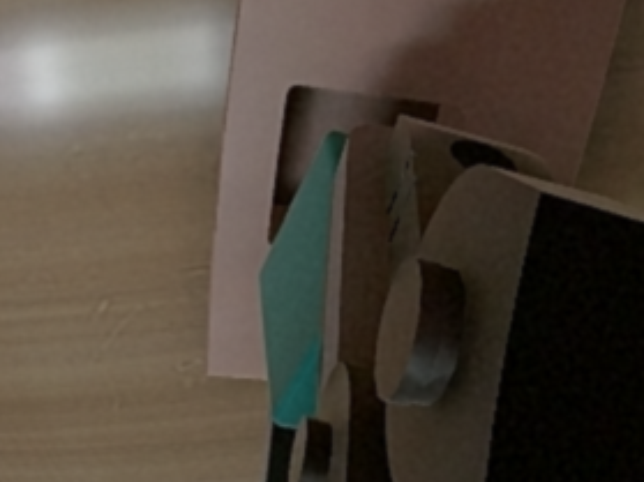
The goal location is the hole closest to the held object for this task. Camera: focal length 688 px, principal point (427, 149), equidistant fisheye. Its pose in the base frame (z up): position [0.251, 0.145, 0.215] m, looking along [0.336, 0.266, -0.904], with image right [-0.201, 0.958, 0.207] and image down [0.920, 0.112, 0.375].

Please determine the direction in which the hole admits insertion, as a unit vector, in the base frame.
[0.00, 0.00, -1.00]
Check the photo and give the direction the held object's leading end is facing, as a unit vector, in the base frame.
[-0.19, -0.07, -0.98]
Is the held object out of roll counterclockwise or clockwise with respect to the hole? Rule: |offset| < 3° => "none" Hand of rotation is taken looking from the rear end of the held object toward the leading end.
Clockwise
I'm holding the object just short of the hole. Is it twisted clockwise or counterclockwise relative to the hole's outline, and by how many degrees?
Clockwise, 13.5 degrees.
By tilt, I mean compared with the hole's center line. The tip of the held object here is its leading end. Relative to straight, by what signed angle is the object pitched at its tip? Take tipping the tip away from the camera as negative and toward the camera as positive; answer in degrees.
+11.8°
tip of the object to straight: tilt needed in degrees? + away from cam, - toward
+11.8°
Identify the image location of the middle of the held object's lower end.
(380, 228)
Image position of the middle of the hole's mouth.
(364, 178)
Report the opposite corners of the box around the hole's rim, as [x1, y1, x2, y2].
[266, 83, 468, 259]
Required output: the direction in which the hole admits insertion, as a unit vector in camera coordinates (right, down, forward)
[-0.21, -0.38, 0.90]
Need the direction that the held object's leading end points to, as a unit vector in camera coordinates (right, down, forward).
[-0.24, -0.55, 0.80]
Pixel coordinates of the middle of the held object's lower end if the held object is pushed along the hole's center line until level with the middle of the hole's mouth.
(365, 179)
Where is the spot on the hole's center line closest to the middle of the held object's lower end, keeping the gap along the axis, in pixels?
(379, 227)
